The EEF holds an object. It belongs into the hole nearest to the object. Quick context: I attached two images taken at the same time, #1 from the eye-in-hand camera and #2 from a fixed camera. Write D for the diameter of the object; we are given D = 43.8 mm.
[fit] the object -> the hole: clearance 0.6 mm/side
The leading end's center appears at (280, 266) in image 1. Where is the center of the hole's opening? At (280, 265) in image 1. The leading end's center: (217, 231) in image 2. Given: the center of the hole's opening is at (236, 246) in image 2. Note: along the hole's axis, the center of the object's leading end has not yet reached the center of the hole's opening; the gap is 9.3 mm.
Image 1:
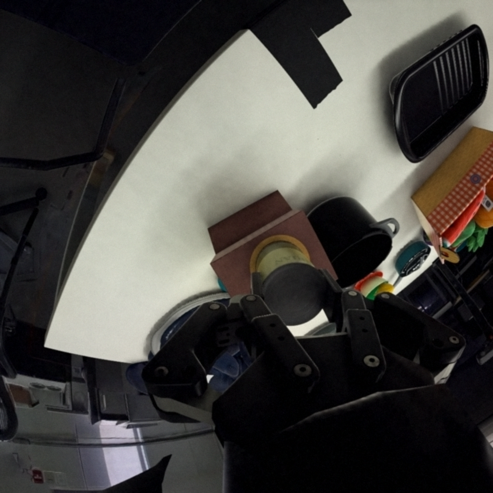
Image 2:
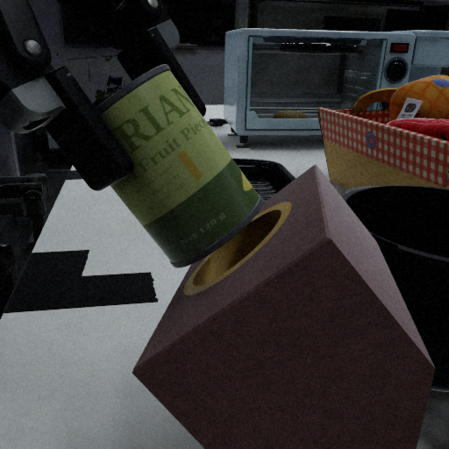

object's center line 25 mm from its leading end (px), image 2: (179, 180)

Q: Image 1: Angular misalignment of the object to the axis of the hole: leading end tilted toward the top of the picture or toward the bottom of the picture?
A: up

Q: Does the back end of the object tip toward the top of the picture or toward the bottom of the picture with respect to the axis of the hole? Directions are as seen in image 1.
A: down
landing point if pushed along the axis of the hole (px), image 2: (232, 249)
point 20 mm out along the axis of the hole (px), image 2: (203, 208)
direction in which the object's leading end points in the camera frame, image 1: [-0.01, -0.23, 0.97]
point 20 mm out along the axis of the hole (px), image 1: (284, 270)
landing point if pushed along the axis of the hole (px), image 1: (279, 264)

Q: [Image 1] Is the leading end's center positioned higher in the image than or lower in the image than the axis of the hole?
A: higher
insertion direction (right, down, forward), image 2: [0.64, 0.75, 0.16]
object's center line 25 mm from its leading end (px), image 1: (285, 276)
